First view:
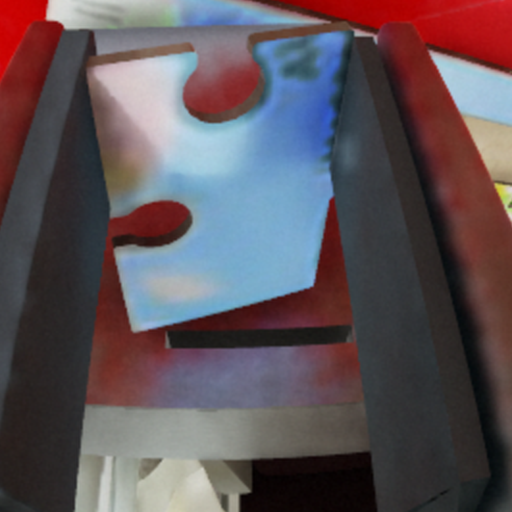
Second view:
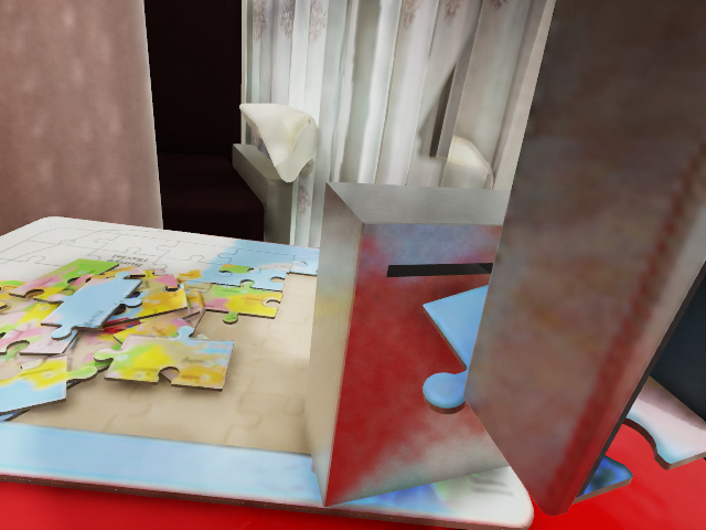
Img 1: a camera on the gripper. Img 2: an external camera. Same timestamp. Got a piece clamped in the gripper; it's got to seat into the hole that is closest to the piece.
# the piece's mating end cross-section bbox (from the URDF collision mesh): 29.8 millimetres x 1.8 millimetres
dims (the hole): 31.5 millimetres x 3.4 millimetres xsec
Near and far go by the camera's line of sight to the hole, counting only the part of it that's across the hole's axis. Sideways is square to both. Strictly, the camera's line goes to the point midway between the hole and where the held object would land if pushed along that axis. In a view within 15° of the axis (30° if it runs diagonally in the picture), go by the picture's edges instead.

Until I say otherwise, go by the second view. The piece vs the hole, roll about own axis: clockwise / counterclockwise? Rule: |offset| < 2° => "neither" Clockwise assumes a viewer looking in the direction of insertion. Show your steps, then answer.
Across its leading end, its midline runs from [422, 303] to [527, 275]
Matched to the hole, that would run from [423, 289] to [524, 288]
So it's rolled about 16° counterclockwise
Answer: Counterclockwise
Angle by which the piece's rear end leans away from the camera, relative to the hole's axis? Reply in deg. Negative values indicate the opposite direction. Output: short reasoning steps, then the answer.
If it were straight, the piece would be seen about 46° from end-on
It's seen about 46° from end-on
Its rear end leans 46 - 46 = 0°
Answer: 0
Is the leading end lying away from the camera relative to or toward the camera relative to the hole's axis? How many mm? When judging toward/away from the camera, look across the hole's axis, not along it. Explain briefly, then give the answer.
The second view: leading end at [475, 289], hole at [442, 269]
The first view: leading end at [221, 309], hole at [259, 338]
Let g be the gap along the axis, d the offset away from the second view's camera, and s the offset downward in the second view
s ≈ -2.0 mm
In the second view it looks 9.4 mm out along the axis: 0.65 g + 0.76 d + 0.01 s = 9.4
In the first view it looks -6.2 mm across the axis (right is positive): -0.85 d + 0.53 s = -6.2
Solving: g = 7.4 mm, d = 6.0 mm
Answer: Away, 6.0 mm
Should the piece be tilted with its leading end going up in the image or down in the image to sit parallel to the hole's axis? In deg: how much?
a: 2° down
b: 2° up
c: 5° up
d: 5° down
d
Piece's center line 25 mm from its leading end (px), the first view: [225, 208]
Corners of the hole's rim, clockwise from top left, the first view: [166, 330], [351, 324], [353, 342], [165, 348]
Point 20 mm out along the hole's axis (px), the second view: [486, 310]
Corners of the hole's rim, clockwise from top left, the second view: [388, 265], [494, 262], [490, 273], [386, 277]
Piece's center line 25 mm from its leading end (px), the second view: [537, 357]
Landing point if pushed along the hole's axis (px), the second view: [460, 275]
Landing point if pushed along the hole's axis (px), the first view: [223, 328]
